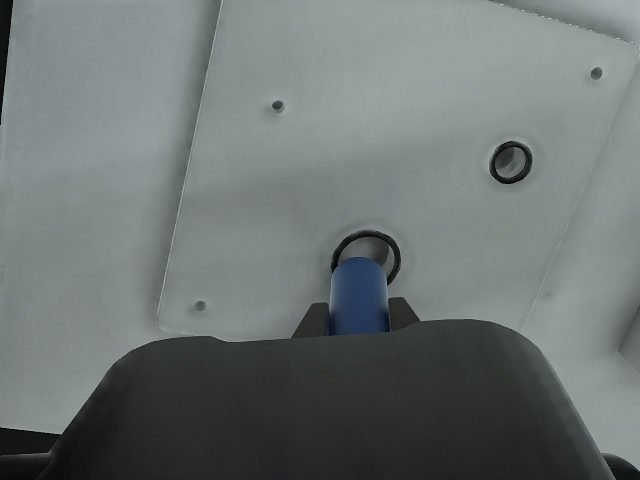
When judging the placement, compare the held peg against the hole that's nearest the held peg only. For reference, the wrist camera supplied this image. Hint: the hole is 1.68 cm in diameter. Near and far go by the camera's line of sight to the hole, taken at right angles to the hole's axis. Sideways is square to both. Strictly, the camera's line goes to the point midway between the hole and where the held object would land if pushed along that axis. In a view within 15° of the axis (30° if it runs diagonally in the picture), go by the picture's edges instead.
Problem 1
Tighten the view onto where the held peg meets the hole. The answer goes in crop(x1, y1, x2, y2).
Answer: crop(280, 220, 410, 350)
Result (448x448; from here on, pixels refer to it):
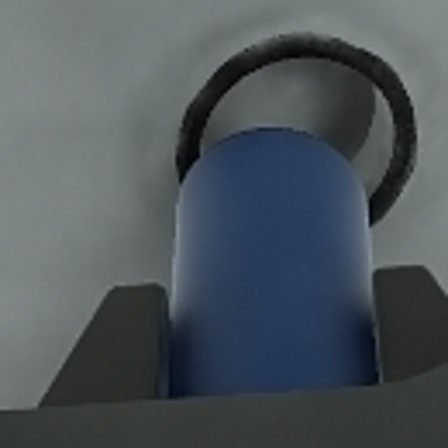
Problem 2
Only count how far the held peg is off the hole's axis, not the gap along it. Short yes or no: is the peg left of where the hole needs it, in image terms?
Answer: Yes
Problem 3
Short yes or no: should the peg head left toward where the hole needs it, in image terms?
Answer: No
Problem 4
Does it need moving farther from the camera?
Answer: No.
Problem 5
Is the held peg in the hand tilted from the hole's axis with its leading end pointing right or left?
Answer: right
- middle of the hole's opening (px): (298, 149)
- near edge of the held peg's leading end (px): (236, 130)
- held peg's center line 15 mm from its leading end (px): (273, 300)
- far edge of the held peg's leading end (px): (305, 287)
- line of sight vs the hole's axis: 28.6 degrees
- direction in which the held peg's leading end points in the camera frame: [0.04, -0.41, 0.91]
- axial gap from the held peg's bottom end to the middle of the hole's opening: 5.8 mm
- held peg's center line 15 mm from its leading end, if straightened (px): (310, 299)
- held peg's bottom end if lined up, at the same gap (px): (312, 180)
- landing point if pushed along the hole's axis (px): (258, 178)
